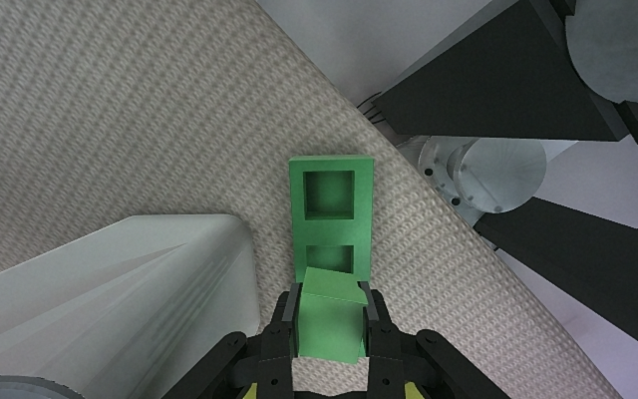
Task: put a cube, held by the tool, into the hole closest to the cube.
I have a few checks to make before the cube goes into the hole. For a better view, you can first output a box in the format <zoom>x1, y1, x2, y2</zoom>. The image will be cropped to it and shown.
<zoom>250, 200, 410, 360</zoom>
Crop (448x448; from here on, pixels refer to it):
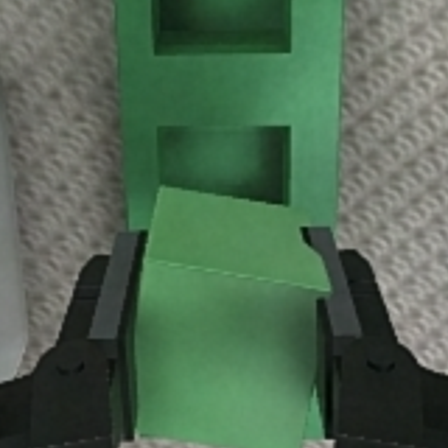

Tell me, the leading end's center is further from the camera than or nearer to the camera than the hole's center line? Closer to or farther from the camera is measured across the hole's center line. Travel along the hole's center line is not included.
Further

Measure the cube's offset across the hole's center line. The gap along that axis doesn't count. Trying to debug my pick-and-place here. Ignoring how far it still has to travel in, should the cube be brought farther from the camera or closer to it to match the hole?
Closer

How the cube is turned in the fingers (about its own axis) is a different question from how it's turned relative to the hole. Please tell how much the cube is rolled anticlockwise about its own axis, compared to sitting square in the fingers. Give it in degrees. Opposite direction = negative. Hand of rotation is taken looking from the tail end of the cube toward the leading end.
-11

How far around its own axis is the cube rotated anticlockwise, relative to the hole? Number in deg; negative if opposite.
-10

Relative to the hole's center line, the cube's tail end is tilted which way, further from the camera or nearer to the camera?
Nearer

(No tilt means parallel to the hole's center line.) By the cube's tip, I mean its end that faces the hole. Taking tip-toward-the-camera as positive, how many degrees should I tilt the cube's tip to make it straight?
8 degrees

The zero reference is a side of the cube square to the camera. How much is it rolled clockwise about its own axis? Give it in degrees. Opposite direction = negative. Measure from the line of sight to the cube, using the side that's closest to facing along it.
9

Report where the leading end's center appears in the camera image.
[222, 266]

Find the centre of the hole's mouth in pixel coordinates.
[224, 185]

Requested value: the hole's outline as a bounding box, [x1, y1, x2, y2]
[156, 124, 290, 242]

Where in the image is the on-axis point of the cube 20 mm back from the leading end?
[222, 314]

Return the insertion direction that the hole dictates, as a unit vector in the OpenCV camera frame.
[0.03, -0.26, 0.96]

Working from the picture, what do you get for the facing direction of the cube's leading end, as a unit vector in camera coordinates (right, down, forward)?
[0.04, -0.12, 0.99]

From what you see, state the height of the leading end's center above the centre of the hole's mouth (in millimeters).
34.0

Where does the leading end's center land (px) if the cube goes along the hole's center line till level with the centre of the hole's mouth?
[221, 192]
